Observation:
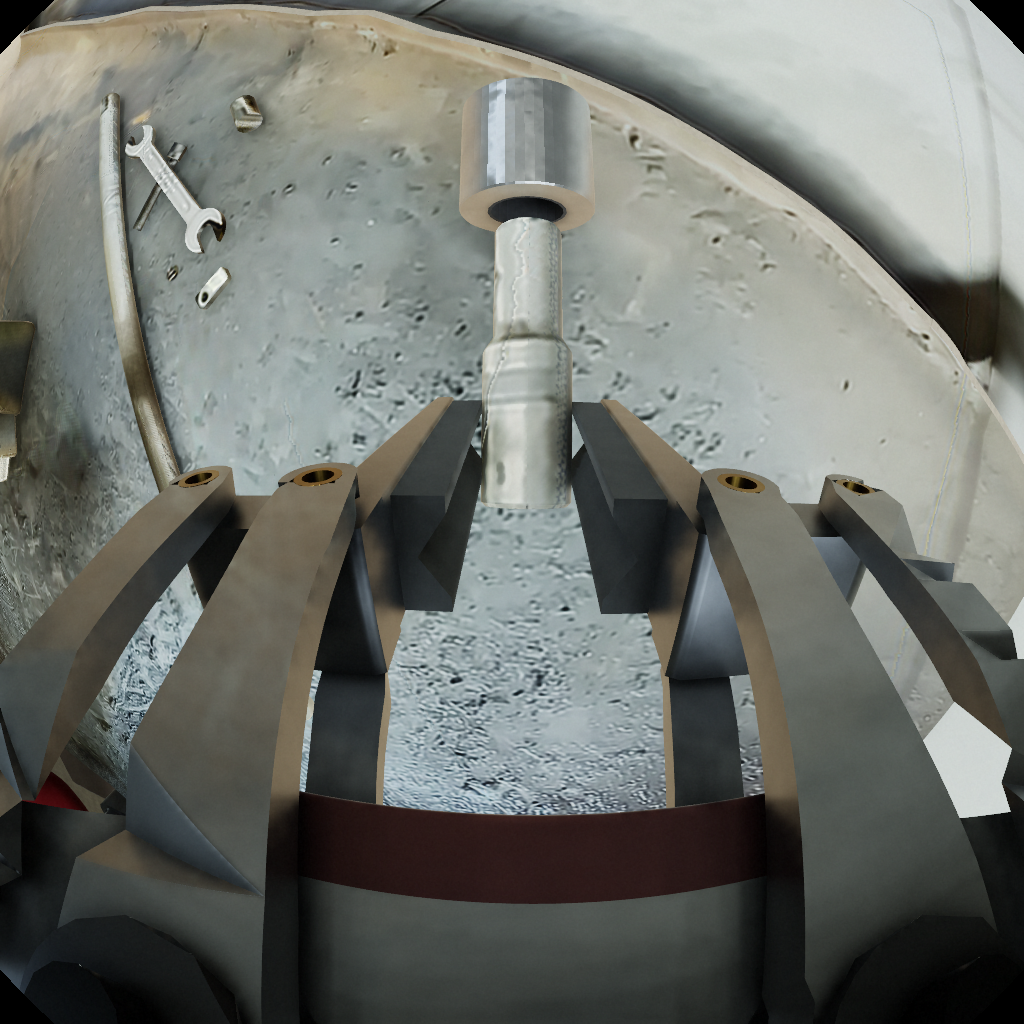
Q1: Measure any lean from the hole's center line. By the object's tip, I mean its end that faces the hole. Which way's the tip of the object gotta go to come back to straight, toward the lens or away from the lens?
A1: Toward

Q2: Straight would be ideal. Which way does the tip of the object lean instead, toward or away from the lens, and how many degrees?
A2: Away from the lens, 7°

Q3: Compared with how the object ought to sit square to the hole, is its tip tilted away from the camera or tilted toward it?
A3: Away from the camera

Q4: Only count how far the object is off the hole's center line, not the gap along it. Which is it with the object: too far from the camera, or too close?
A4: Too close to the camera, 5 mm.

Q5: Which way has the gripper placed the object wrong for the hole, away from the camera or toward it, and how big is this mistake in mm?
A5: Toward the camera, 5 mm.

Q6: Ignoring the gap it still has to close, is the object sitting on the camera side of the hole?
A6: Yes
